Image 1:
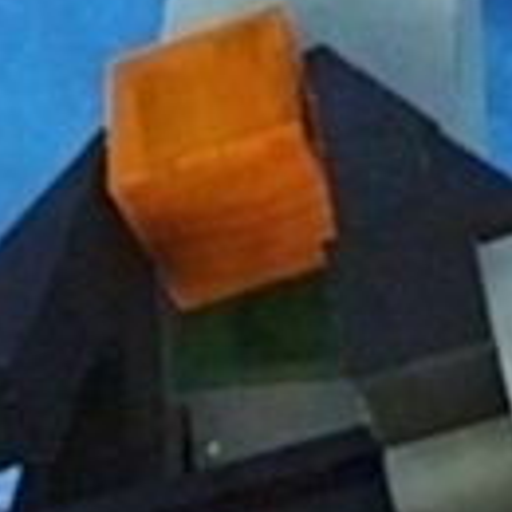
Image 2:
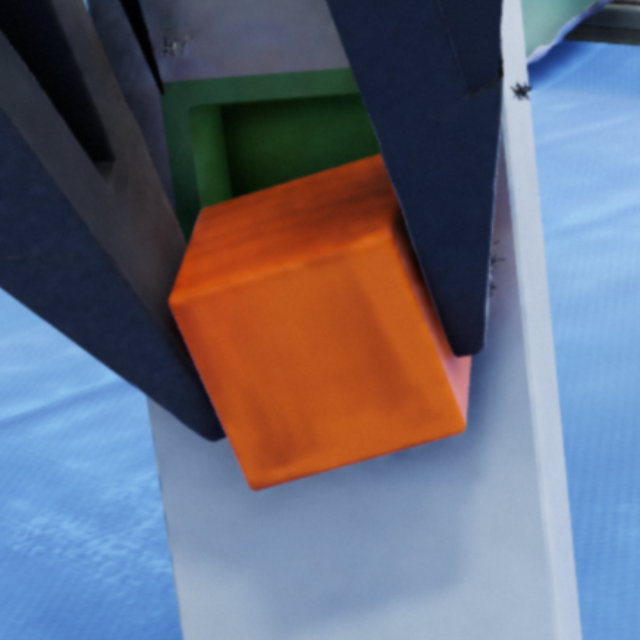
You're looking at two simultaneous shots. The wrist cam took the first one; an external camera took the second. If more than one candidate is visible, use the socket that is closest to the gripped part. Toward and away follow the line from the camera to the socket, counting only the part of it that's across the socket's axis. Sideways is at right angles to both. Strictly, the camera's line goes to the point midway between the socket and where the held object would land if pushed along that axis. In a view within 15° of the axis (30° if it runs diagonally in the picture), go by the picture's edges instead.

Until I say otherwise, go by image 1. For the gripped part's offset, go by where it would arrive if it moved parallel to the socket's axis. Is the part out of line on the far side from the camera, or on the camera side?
On the far side from the camera, 7.7 mm.
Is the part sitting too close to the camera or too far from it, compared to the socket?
Too far
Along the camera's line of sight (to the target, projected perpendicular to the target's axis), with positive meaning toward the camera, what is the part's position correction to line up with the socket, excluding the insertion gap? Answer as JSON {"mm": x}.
{"mm": 7.7}
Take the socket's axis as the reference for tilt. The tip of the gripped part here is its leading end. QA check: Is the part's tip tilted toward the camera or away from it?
The tip is tilted 10.4° toward the camera.
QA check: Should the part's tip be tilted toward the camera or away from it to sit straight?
The tip should be tilted 10.4° away from the camera.
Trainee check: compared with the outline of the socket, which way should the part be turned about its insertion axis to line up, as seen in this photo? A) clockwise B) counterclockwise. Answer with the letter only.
A
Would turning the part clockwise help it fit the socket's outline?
Yes.
